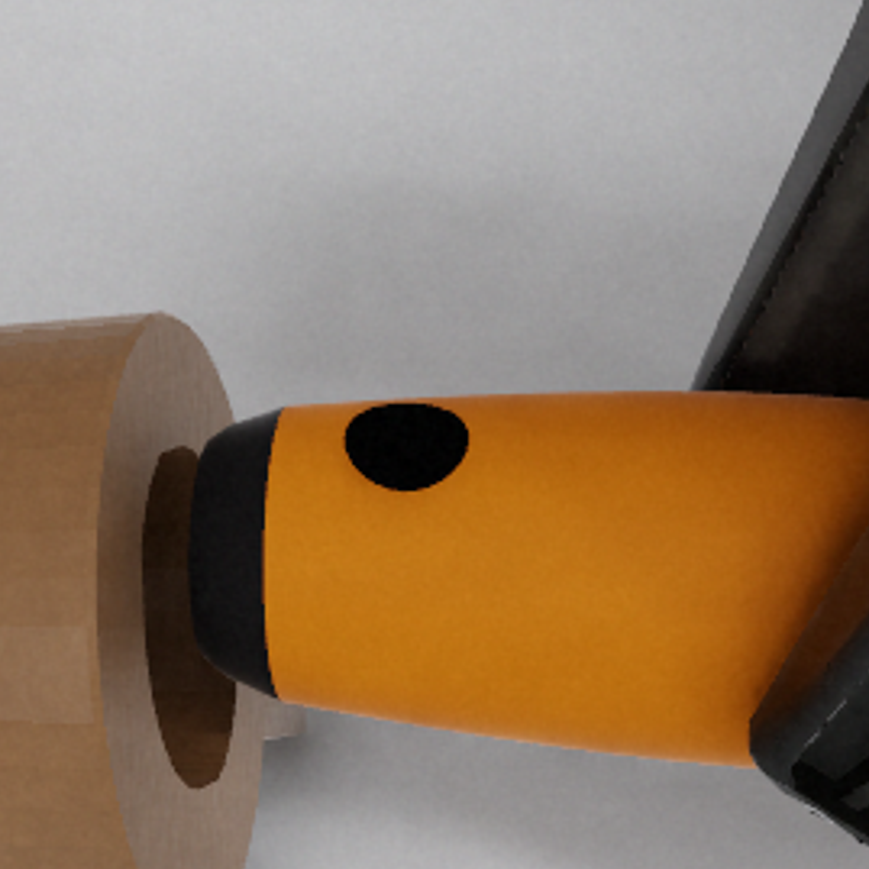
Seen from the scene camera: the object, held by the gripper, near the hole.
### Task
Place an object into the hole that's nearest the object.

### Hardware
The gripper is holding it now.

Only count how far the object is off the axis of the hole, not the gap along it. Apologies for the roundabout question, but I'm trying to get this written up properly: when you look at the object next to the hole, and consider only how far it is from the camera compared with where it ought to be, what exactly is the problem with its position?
It's too close to the camera
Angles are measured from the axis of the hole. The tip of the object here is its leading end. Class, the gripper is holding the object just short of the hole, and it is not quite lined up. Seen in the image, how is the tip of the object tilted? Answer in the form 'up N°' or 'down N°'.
up 5°
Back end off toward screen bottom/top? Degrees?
Toward screen bottom, 5°
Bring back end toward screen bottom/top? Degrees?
Toward screen top, 5°
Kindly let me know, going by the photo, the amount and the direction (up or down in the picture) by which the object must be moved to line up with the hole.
Down, 5.2 mm
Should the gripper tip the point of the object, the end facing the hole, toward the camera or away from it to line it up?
Away from it
